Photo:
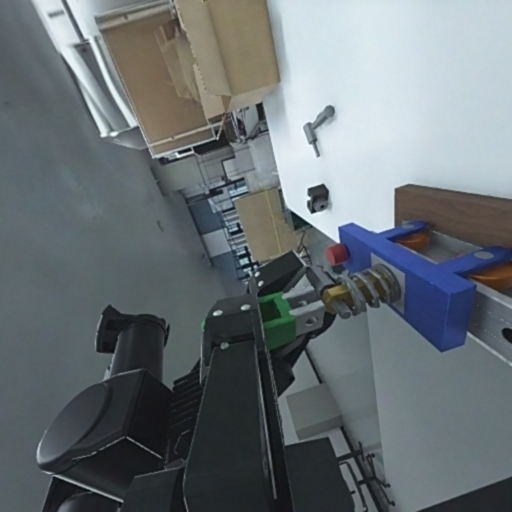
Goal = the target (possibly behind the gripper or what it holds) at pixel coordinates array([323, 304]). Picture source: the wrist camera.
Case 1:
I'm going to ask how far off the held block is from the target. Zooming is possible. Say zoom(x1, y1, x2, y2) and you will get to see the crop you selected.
zoom(250, 260, 350, 360)
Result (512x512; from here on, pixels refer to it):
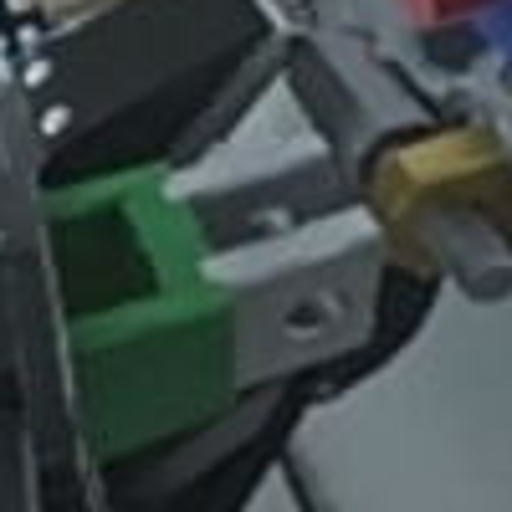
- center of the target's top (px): x=375, y=228
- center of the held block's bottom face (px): x=343, y=234
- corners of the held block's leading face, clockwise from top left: x=313, y=122, x=388, y=233, x=372, y=343, x=306, y=235
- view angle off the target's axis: 77°
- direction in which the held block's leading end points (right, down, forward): [0.95, -0.28, 0.14]
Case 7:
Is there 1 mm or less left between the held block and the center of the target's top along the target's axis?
no
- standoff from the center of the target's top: 4.9 mm
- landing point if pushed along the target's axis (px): x=377, y=223
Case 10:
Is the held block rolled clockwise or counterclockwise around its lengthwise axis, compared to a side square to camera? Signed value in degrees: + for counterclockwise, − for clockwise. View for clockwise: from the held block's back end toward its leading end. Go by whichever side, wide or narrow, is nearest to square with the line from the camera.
31
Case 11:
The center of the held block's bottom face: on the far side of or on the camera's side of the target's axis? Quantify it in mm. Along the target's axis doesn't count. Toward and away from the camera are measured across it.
Unclear from this view: somewhere between 9.0 mm to the camera's side and 4.0 mm to the far side. A closer look or another angle would help.
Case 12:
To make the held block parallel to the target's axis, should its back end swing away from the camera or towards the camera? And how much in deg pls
away, 7°
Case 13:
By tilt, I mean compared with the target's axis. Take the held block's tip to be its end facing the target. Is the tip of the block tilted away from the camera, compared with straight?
Yes
